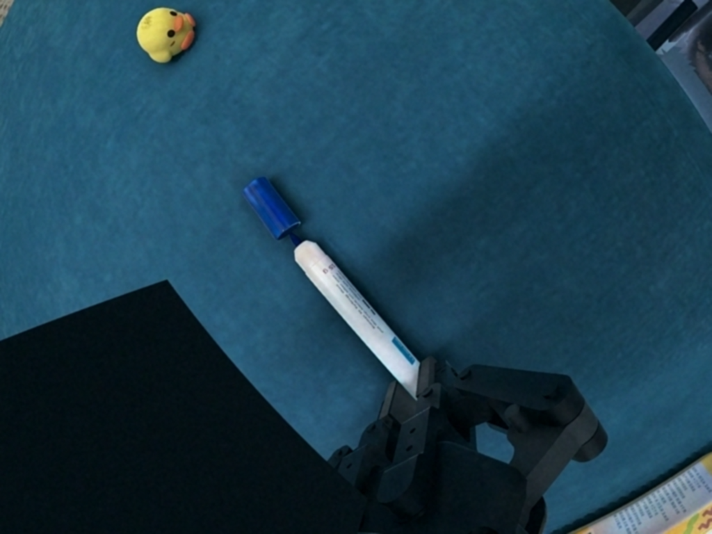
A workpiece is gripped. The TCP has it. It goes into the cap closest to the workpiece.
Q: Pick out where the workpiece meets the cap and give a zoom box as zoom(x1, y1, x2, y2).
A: zoom(260, 190, 360, 290)
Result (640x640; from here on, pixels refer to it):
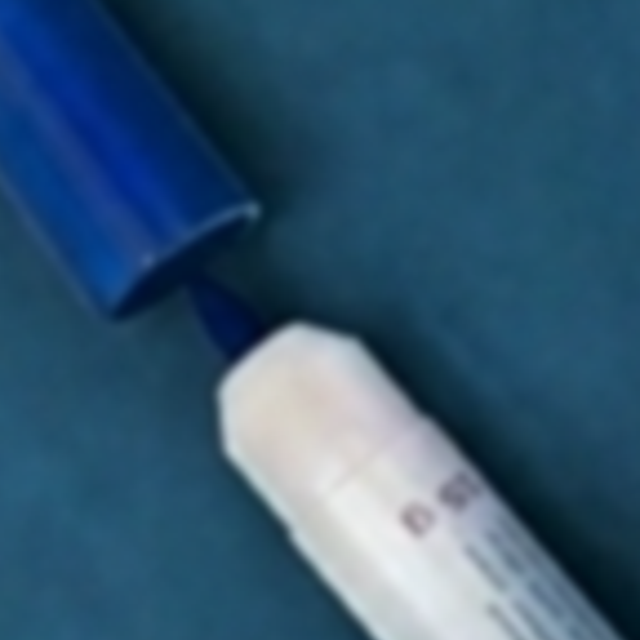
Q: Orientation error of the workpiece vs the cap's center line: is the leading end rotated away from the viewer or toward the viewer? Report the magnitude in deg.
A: away, 1 degree
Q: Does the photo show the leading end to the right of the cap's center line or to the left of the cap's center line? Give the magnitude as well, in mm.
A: 0 mm
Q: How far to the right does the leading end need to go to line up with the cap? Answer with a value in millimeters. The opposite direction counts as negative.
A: 0
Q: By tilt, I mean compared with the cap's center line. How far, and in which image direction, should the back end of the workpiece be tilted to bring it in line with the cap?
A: 3° to the left
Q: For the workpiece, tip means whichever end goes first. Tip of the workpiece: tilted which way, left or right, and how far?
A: 3° to the left
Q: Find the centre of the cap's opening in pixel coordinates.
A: [180, 267]
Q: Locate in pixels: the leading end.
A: [194, 280]
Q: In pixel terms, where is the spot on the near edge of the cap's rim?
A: [170, 253]
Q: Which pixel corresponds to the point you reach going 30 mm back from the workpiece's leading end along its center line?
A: [442, 574]
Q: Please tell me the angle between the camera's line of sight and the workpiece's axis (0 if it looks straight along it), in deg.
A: 78 degrees
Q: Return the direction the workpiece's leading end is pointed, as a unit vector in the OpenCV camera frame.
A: [-0.65, -0.76, 0.02]
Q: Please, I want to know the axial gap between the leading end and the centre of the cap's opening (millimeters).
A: 1 mm
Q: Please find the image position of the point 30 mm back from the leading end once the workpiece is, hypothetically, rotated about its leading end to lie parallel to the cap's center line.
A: [427, 586]
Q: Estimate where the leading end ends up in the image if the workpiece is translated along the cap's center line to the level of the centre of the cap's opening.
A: [186, 269]
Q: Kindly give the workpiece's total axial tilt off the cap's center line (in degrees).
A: 3 degrees
